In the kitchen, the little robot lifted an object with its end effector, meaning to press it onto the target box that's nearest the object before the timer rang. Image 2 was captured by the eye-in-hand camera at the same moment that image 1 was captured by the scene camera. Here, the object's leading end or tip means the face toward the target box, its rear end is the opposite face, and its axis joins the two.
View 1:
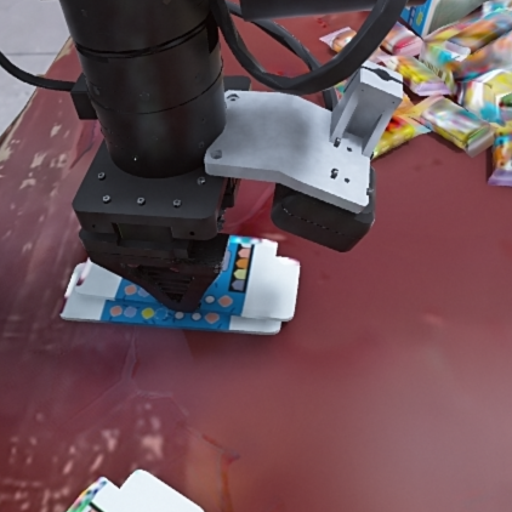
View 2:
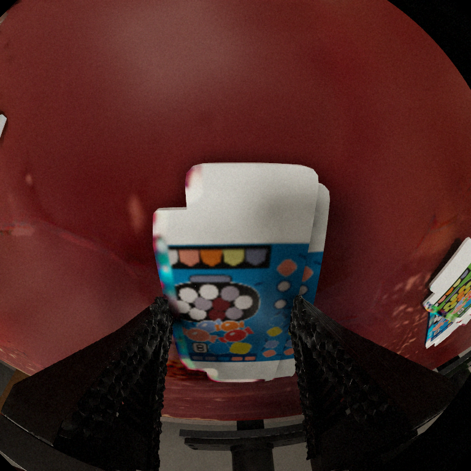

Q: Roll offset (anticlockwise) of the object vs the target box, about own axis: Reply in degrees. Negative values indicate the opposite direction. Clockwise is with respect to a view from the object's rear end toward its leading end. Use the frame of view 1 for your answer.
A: -4
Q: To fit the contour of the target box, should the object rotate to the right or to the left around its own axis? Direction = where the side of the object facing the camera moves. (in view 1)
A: right
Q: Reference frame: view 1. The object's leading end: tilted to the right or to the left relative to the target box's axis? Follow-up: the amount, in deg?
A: 0 deg
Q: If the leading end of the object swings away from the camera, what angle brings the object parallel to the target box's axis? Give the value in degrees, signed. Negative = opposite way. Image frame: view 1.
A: 0
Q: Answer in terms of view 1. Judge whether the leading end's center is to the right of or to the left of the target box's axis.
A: right
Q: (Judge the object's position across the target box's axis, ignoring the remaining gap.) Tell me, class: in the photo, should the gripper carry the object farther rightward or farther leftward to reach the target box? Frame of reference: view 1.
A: It should carry it farther leftward.
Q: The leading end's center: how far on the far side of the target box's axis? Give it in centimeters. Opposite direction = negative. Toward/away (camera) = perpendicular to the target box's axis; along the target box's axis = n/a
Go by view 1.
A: 0.8
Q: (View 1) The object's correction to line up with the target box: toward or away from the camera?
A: Toward
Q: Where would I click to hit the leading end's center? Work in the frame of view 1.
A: (188,270)
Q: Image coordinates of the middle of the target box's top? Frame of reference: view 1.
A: (171,284)
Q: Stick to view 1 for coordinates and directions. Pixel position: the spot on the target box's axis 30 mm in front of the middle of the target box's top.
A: (163,253)
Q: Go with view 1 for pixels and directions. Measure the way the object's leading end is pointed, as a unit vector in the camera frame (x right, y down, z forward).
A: [0.15, 0.58, 0.80]
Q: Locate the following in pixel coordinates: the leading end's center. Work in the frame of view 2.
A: (230,313)
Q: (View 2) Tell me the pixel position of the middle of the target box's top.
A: (254,322)
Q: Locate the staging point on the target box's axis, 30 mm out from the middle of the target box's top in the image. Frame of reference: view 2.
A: (260,374)
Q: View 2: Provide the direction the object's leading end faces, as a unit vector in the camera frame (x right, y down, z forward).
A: [-0.02, -0.44, 0.90]
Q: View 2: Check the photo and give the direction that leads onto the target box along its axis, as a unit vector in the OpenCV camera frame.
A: [-0.03, -0.44, 0.90]
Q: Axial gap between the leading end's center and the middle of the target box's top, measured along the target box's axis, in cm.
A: 0.1 cm
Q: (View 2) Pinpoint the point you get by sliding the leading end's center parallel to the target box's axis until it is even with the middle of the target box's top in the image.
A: (230,312)
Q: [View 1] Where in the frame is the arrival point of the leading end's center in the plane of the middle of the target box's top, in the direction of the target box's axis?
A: (188,271)
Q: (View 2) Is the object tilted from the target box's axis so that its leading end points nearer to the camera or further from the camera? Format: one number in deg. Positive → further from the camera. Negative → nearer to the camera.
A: 0
